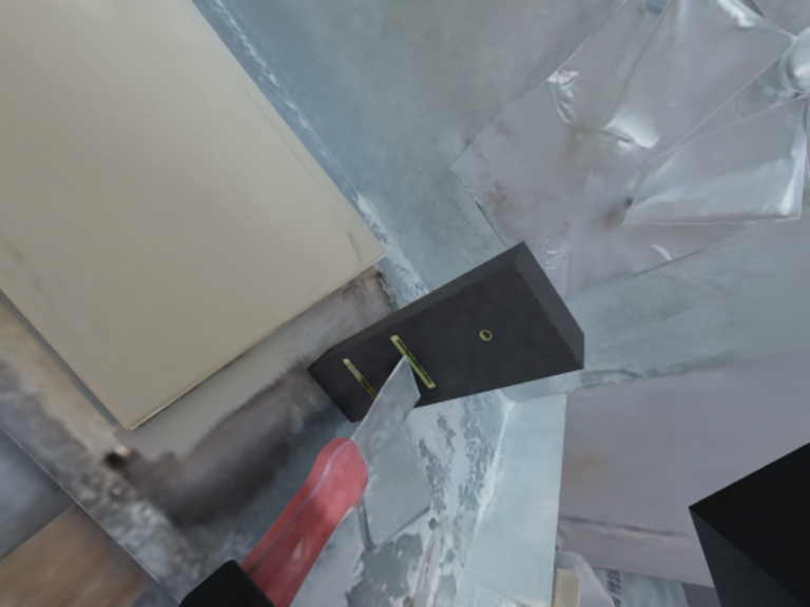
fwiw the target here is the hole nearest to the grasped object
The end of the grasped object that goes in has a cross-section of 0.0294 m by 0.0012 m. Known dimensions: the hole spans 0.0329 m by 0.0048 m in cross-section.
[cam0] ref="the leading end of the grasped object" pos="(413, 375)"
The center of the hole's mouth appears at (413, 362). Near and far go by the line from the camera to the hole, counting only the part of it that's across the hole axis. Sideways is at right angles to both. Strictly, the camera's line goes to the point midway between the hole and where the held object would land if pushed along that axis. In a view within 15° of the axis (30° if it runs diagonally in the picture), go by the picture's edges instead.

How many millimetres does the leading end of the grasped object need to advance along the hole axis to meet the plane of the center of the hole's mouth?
5.5 mm

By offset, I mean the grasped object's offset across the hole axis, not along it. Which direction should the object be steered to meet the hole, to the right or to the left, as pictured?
It should be steered to the left.

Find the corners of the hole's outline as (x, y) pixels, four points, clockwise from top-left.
(393, 341), (398, 338), (432, 382), (426, 384)

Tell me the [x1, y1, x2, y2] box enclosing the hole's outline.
[393, 338, 432, 384]

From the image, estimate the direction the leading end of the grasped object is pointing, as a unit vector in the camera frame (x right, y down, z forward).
[0.46, -0.47, 0.75]

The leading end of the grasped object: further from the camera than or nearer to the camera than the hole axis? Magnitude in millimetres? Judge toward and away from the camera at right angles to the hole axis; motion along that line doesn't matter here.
2.9 mm further

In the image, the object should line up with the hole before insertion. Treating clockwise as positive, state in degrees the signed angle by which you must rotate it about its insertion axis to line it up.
-22°

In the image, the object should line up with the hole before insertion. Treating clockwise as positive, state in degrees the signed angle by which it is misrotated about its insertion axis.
+22°

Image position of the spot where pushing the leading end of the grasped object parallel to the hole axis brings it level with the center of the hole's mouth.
(417, 369)

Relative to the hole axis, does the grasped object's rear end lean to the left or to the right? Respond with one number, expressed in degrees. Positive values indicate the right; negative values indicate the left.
-1
